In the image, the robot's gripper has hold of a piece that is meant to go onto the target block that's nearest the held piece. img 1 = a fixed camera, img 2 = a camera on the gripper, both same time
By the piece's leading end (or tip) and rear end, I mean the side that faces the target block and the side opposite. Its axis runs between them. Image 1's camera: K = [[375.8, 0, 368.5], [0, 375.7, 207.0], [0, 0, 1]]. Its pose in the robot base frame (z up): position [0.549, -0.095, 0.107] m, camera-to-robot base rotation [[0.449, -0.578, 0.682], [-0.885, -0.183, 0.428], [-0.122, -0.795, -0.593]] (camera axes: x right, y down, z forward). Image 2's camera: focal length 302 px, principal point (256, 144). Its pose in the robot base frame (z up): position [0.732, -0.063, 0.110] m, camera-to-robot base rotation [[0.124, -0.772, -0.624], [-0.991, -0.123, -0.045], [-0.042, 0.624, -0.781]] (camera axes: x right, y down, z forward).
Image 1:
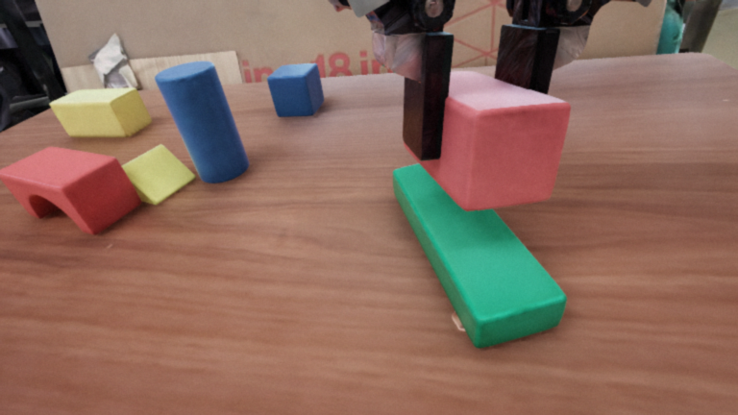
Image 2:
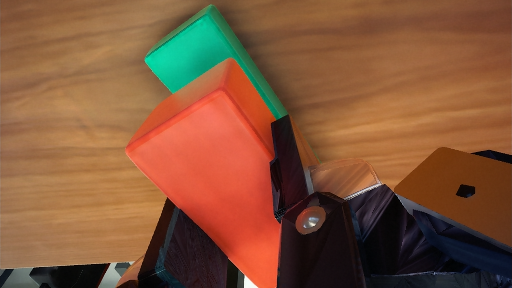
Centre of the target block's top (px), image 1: (459, 217)
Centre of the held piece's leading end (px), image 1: (464, 170)
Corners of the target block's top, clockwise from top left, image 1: (390, 168), (448, 155), (572, 297), (478, 323)
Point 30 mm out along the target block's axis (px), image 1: (461, 147)
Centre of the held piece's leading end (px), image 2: (248, 153)
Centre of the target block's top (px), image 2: (250, 135)
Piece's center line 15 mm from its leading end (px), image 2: (247, 179)
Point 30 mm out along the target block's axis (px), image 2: (244, 191)
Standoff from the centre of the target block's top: 17.6 mm
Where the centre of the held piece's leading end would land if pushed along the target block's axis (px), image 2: (251, 123)
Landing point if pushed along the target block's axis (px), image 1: (463, 208)

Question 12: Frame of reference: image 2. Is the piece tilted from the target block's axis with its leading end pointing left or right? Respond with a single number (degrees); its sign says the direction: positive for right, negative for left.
-1.4

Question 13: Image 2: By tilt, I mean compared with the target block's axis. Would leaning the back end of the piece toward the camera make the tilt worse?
Yes

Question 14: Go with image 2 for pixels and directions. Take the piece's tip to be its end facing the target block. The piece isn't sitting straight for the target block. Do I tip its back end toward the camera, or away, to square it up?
Away

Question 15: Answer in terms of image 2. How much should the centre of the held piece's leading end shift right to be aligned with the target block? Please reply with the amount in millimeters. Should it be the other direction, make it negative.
-0.1

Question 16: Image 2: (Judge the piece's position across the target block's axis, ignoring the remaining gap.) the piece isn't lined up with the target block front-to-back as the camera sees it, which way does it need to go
back, away from the camera

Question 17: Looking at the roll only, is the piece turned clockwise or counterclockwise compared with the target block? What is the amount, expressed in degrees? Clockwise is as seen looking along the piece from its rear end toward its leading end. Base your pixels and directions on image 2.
0.2 degrees counterclockwise
